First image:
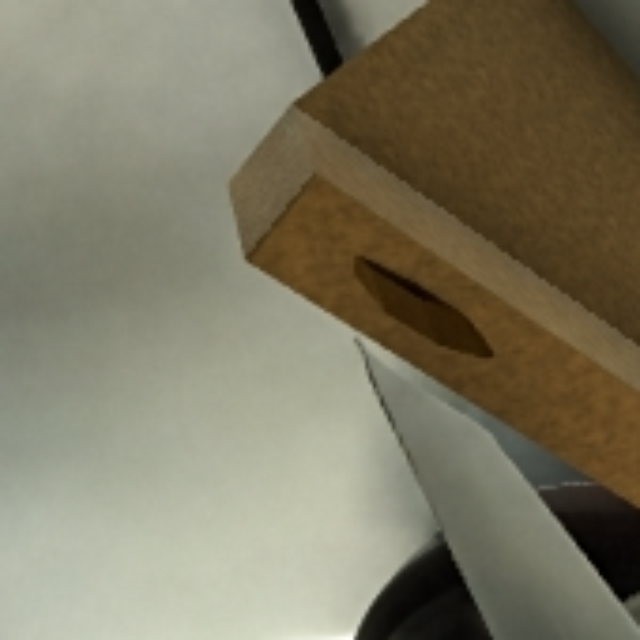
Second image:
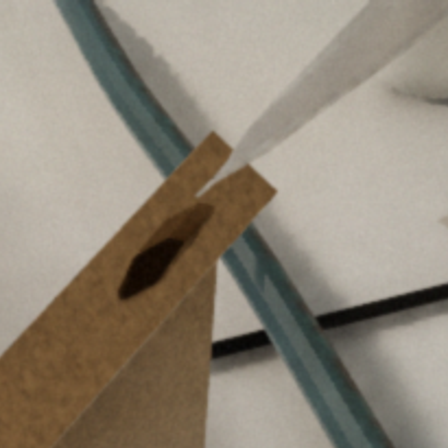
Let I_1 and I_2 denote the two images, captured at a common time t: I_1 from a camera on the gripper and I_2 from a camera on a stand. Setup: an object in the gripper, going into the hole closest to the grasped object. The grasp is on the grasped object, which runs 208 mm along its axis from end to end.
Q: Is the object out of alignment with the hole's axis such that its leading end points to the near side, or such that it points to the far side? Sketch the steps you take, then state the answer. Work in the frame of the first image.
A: If it were straight, the object would be seen about 24° from end-on
It's seen about 22° from end-on
Its rear end leans 24 - 22 = 2° to the near side, so its leading end points to the far side
=> Far side
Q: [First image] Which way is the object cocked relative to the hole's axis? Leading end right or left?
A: Left
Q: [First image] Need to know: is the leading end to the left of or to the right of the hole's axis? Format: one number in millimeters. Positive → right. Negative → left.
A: -2.8
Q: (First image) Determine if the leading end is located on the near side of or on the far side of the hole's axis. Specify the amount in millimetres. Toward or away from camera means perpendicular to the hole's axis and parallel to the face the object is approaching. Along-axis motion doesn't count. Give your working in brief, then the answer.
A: The first image: leading end at (421, 391), hole at (422, 312)
The second image: leading end at (243, 146), hole at (164, 248)
Let g be the gap along the axis, d the offset away from the first image's camera, and s the offset to the right in the first image
s ≈ -2.8 mm
In the first image it looks 6.9 mm out along the axis: 0.38 g + 0.93 d + 0.02 s = 6.9
In the second image it looks 13.3 mm out along the axis: 0.4 g - 0.74 d - 0.53 s = 13.3
Solving: g = 24.7 mm, d = -2.6 mm
=> 2.6 mm to the near side
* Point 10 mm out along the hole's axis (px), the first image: (437, 347)
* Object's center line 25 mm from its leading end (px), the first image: (479, 493)
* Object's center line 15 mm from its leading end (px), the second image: (304, 93)
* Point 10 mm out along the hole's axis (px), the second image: (187, 221)
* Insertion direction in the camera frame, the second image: [-0.31, 0.19, 0.93]
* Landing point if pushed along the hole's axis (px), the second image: (177, 223)
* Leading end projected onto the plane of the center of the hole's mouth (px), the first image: (387, 299)
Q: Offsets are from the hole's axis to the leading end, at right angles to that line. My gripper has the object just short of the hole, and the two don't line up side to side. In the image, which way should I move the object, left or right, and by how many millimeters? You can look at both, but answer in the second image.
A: Left, 1.7 mm
